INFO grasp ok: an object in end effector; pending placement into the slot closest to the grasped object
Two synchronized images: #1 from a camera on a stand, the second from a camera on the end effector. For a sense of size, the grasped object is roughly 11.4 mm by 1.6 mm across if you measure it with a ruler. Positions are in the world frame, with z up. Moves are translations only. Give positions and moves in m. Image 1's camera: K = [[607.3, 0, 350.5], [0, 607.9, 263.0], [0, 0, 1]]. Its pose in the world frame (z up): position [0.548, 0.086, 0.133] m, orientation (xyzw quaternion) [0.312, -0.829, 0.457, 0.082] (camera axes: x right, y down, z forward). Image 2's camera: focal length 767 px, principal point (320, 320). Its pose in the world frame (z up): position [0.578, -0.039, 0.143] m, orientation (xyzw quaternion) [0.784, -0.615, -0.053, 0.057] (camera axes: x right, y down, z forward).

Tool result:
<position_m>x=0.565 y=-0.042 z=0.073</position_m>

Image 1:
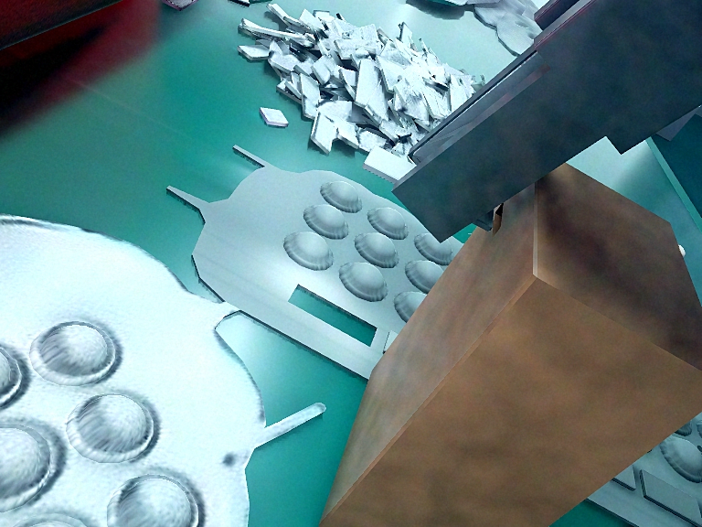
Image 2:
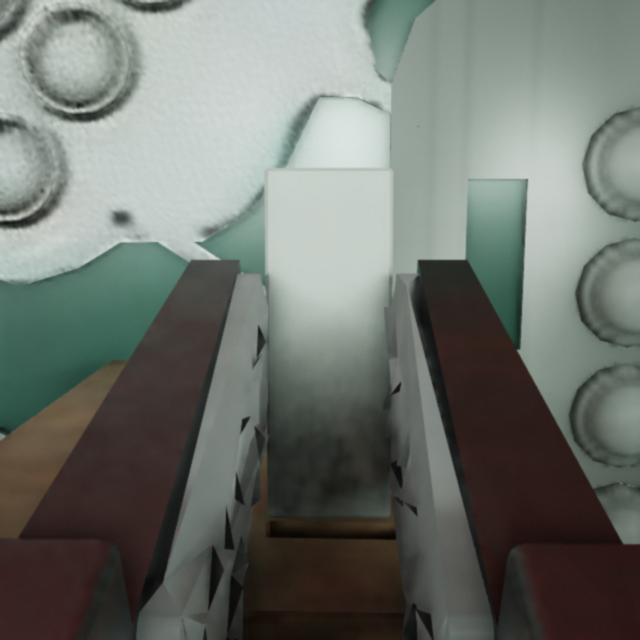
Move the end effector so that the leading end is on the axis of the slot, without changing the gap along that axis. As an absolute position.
x=0.565 y=-0.043 z=0.073

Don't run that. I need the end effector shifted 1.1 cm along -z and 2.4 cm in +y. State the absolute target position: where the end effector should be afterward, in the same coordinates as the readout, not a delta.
x=0.565 y=-0.018 z=0.062
